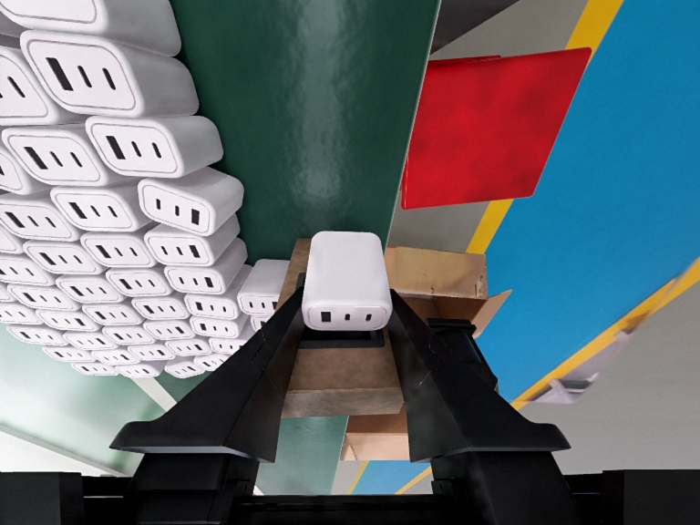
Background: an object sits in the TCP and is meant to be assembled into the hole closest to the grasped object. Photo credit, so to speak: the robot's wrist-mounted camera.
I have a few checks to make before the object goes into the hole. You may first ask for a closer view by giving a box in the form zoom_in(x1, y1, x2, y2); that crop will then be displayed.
zoom_in(220, 210, 430, 420)
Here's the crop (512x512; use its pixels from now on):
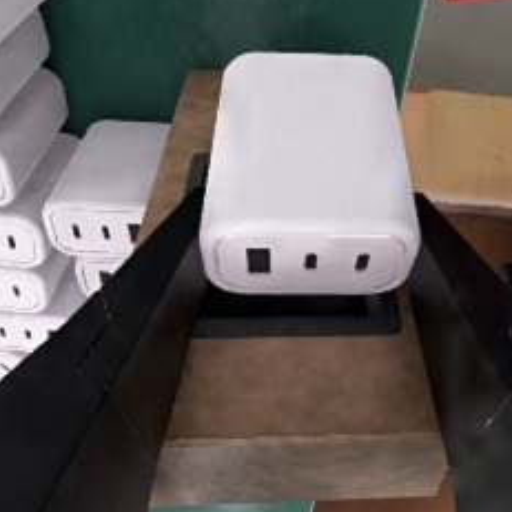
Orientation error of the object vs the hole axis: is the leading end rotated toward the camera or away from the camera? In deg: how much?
away, 11°
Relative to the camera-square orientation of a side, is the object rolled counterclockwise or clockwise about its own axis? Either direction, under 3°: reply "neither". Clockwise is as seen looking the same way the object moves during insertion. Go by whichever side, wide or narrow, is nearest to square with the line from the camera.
counterclockwise
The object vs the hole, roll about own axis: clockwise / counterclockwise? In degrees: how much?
clockwise, 1°
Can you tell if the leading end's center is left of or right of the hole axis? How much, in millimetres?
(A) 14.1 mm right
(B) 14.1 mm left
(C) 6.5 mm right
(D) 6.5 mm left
C
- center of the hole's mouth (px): (280, 228)
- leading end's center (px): (305, 202)
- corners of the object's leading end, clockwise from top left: (243, 128), (365, 131), (384, 296), (227, 295)
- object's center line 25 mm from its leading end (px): (310, 138)
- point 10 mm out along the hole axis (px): (280, 201)
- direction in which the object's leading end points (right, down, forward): [-0.06, 0.68, 0.73]
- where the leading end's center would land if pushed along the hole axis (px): (304, 229)
